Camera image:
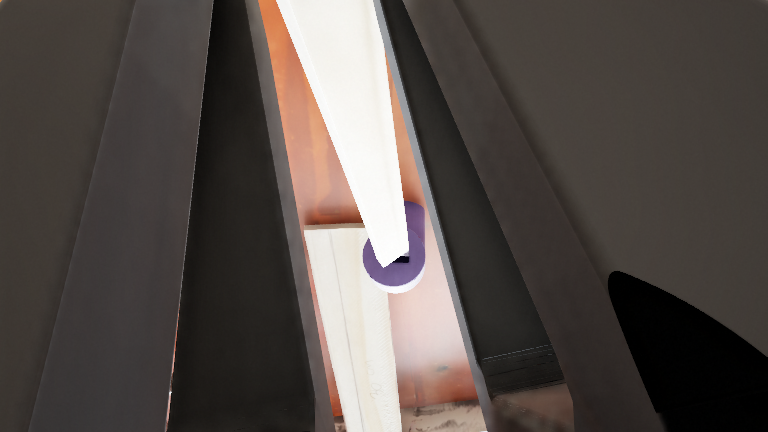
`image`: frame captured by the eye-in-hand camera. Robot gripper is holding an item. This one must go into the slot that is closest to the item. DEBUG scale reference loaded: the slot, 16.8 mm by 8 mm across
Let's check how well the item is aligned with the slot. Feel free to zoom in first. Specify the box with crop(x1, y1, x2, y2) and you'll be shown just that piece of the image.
crop(350, 220, 450, 320)
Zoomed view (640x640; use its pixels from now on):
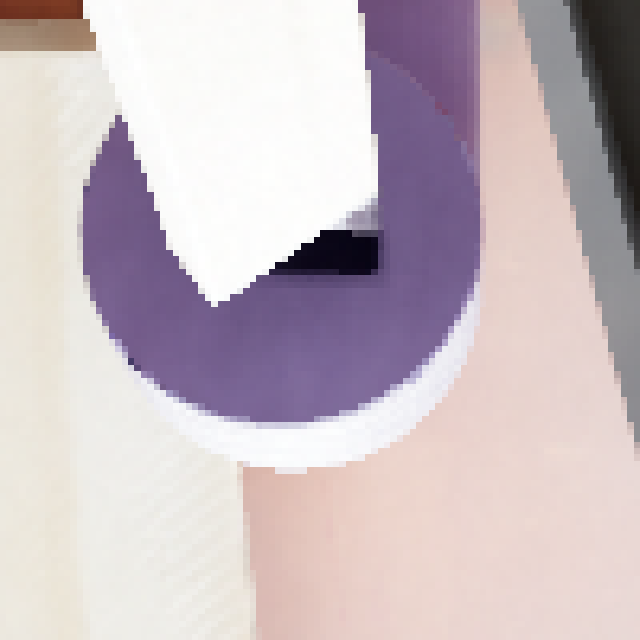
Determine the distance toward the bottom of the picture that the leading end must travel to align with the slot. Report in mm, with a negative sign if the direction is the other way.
-4.8
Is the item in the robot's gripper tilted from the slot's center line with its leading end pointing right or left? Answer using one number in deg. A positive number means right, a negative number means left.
0
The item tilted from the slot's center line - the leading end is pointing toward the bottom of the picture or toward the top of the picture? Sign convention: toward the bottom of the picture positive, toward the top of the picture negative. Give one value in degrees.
-1
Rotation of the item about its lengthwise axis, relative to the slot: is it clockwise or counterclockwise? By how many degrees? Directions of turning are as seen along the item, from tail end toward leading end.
counterclockwise, 37°
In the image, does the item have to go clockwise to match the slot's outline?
Yes.
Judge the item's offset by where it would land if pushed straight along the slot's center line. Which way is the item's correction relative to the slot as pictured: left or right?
Left
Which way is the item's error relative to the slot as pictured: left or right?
Right
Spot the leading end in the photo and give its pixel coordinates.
(274, 215)
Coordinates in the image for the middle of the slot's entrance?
(280, 226)
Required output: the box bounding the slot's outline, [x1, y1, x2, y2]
[178, 177, 381, 276]
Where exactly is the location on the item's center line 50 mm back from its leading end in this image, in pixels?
(234, 70)
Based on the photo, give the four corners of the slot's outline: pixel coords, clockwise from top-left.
(182, 177), (381, 182), (379, 276), (178, 271)
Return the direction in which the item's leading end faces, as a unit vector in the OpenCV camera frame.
[0.06, 0.25, 0.97]
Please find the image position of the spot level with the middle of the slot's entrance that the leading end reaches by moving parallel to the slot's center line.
(290, 282)
